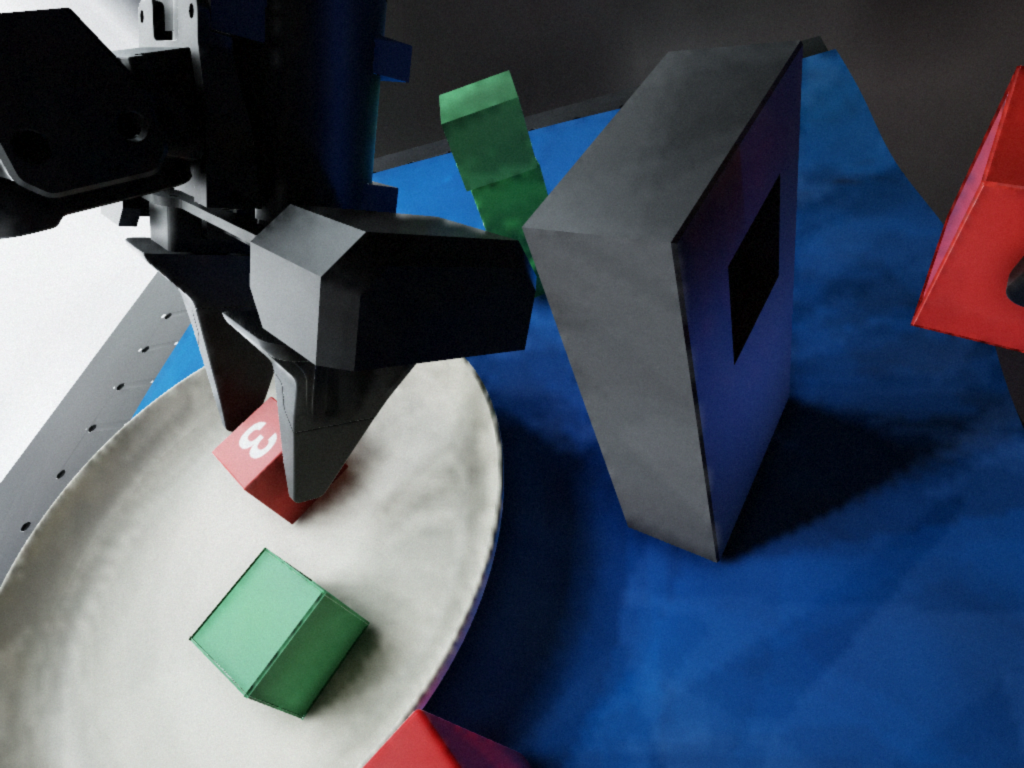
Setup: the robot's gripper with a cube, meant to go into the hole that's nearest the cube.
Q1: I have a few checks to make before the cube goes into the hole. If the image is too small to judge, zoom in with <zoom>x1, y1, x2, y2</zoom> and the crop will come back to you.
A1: <zoom>394, 0, 1024, 630</zoom>
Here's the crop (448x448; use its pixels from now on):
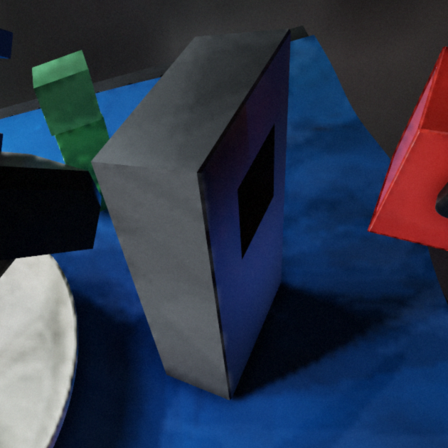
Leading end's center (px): (403, 143)

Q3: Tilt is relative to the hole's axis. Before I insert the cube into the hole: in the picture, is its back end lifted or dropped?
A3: Dropped

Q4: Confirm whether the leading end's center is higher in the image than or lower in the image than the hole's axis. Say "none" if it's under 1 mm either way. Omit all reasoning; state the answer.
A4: Higher

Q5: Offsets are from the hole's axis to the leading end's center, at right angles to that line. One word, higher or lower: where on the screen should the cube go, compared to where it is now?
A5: lower

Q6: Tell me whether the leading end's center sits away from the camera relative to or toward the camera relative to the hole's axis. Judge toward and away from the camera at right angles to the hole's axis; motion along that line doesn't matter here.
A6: Toward

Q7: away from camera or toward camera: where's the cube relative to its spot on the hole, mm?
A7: toward camera, 16 mm
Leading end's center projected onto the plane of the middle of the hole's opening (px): (253, 135)

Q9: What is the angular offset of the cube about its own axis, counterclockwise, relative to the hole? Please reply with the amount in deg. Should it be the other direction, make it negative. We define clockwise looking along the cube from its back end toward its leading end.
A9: 0.6

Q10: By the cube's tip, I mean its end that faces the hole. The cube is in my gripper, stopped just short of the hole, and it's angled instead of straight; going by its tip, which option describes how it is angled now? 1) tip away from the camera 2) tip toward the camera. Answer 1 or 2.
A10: 2

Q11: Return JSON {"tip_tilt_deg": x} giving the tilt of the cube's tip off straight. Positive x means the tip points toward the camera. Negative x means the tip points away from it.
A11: {"tip_tilt_deg": 4.9}

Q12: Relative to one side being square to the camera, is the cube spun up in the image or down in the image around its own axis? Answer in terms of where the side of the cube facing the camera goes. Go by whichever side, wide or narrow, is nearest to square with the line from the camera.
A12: Down
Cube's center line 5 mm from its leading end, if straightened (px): (431, 144)
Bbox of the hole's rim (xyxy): [237, 122, 274, 260]
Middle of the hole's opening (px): (257, 193)
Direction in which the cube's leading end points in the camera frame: [-0.83, -0.33, 0.45]
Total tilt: 8.3°
